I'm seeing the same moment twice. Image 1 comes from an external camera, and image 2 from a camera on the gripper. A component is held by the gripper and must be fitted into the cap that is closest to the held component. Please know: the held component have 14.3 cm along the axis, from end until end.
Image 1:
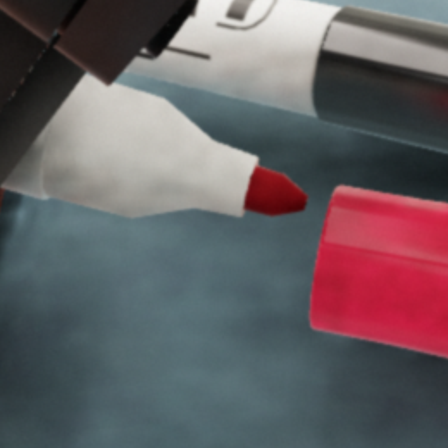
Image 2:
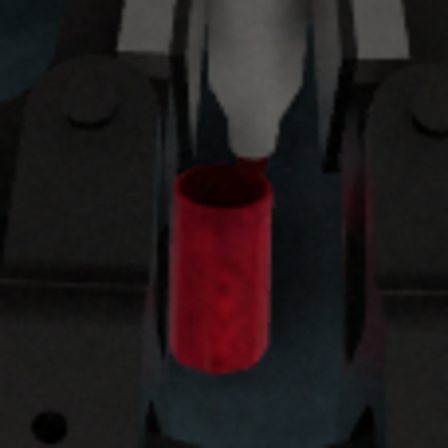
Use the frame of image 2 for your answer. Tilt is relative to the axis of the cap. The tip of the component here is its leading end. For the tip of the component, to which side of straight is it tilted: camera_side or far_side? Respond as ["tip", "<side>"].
["tip", "far_side"]

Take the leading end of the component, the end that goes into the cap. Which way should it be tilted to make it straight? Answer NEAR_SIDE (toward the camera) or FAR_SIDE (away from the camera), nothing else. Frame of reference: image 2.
NEAR_SIDE

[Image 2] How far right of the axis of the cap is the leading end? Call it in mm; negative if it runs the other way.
4.1

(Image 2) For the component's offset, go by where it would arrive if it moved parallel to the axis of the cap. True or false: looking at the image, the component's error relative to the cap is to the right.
True

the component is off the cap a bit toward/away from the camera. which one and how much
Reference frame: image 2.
toward, 3.2 mm

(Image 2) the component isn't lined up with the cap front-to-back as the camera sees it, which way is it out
forward, toward the camera
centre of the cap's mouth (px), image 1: (324, 256)
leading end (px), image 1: (306, 203)
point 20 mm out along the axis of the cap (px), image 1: (135, 221)
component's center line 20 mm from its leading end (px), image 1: (120, 150)
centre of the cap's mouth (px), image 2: (222, 186)
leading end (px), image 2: (250, 180)
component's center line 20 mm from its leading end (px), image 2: (255, 60)
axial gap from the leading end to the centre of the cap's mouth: 3.0 mm
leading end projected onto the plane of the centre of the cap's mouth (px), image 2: (250, 197)
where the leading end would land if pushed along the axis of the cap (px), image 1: (335, 208)

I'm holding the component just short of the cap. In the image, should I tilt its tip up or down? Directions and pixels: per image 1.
Up

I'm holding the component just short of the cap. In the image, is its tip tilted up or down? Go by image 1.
Down
